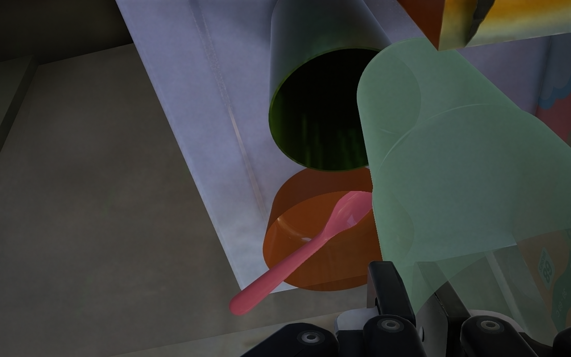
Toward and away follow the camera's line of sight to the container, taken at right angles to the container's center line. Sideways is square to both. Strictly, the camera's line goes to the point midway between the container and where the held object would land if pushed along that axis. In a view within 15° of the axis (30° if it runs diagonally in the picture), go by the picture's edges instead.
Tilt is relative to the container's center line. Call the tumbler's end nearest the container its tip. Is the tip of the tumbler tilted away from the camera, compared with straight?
Yes
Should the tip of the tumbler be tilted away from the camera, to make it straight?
No
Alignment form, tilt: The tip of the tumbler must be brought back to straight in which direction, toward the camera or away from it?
The tip must be brought back 7° toward the camera.
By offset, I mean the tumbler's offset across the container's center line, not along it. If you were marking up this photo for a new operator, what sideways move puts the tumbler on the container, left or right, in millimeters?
Left, 34.3 mm
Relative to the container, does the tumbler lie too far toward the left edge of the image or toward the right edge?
It lies too far toward the right edge.
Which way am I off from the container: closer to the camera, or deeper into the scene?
Closer to the camera.
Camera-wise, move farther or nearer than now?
Farther
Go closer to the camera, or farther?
Farther.
